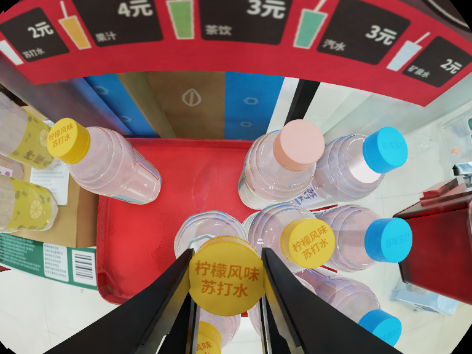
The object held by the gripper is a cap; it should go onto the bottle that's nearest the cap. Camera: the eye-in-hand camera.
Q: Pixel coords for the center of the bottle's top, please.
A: (206, 257)
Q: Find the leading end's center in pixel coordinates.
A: (226, 269)
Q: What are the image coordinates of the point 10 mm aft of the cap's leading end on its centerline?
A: (226, 275)
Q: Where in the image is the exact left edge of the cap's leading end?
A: (191, 268)
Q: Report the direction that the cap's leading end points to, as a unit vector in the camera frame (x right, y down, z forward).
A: [-0.02, 0.16, 0.99]
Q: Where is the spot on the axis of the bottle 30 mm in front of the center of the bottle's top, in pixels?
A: (201, 267)
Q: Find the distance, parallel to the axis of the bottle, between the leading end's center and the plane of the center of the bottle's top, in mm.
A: Can't tell exactly from nearly end-on: about 18 to 32 mm. A look from the side would help.
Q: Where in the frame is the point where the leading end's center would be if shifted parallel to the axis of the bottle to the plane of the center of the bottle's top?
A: (226, 260)
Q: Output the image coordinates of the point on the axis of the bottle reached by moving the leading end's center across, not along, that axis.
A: (202, 266)
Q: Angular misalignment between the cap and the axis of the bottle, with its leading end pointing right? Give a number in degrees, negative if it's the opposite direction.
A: 2
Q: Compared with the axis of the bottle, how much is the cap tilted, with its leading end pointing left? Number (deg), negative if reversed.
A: -2
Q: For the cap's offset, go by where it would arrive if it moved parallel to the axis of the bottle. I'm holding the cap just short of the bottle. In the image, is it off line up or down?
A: down
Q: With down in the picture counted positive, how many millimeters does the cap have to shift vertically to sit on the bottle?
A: -1 mm
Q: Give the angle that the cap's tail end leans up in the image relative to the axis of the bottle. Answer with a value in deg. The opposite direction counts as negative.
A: -2
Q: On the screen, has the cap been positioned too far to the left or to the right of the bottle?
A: It has been positioned too far to the right.
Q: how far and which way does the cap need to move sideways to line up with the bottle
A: 11 mm left
